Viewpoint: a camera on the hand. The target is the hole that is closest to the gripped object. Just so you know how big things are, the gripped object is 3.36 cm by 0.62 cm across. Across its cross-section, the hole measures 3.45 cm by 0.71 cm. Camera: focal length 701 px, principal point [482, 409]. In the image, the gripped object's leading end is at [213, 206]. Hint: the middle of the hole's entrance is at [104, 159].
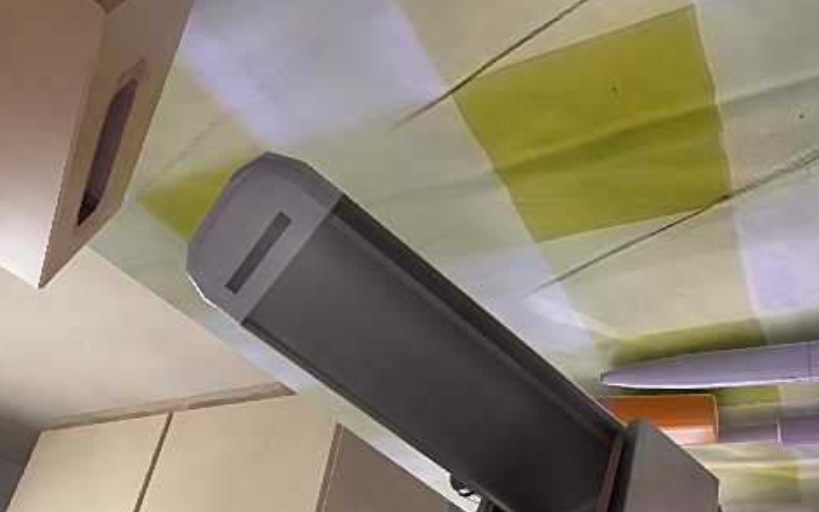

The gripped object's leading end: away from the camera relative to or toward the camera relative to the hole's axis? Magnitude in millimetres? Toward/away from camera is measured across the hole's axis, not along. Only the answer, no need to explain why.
away, 3 mm
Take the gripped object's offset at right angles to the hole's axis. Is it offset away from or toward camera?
Away
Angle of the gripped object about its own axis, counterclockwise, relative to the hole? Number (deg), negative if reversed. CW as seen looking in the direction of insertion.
-15
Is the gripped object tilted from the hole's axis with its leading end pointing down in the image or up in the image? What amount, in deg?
up, 1 degree
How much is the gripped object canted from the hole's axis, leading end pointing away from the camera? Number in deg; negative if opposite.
0
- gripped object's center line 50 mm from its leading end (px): [450, 386]
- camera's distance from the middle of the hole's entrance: 12.4 cm
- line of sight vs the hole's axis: 78 degrees
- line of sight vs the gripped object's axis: 85 degrees
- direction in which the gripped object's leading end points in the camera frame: [-0.74, -0.57, -0.35]
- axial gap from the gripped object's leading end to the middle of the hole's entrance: 15 mm
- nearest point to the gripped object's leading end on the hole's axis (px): [196, 226]
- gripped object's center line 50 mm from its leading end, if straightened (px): [452, 383]
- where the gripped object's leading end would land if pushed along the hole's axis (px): [124, 140]
